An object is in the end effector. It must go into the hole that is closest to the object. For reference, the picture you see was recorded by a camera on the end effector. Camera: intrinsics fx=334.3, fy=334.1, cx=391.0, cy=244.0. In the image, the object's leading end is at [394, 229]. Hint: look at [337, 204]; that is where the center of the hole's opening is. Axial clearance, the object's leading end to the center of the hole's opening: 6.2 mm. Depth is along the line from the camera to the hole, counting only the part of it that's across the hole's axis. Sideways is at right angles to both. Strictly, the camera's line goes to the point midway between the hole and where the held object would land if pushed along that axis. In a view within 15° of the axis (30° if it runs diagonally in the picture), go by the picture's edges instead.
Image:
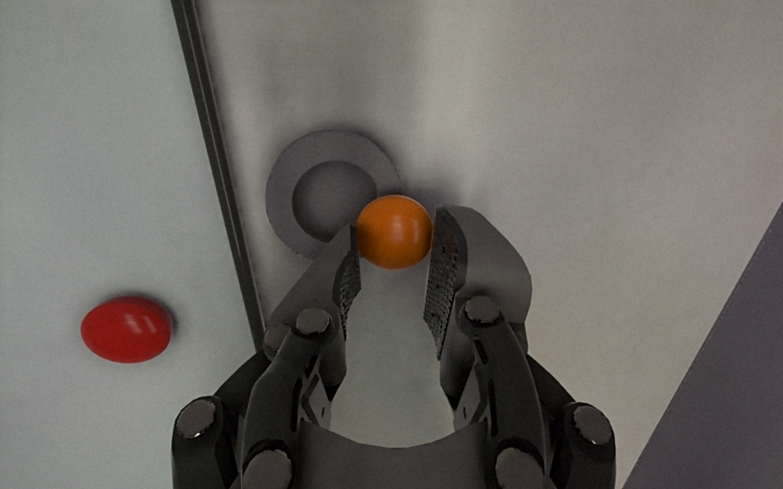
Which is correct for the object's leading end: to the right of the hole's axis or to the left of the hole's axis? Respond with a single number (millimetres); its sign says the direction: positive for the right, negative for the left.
16.5

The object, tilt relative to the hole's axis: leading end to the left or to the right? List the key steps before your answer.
Leading end at [394, 229]
10 mm back along its center line: [394, 239]
If it were straight, that would be at [400, 239]
The difference has a component of 5.4 px to the left
At about 2.69 px/mm, that's 5.4 / 2.69 = 2.0 mm
Its back end leans asin(2.0 / 10) = 12° that way, so its leading end points to the right
Answer: right

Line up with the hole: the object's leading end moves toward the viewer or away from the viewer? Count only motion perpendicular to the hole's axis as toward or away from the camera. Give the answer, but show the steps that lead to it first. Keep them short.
Leading end at [394, 229], hole at [337, 204]
Gap along the axis ≈ 6.2 mm
Pushed straight in, it lands at [390, 223]
Its miss has a component of 39.1 px away from the viewer
Scale that way ≈ 2.33 px/mm
Offset = 39.1 / 2.33 = 16.8 mm
Answer: toward

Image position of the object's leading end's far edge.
[406, 260]

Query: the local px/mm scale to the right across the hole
2.6

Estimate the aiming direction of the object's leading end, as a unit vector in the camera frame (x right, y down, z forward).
[0.00, -0.41, 0.91]

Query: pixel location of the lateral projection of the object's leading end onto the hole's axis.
[338, 209]
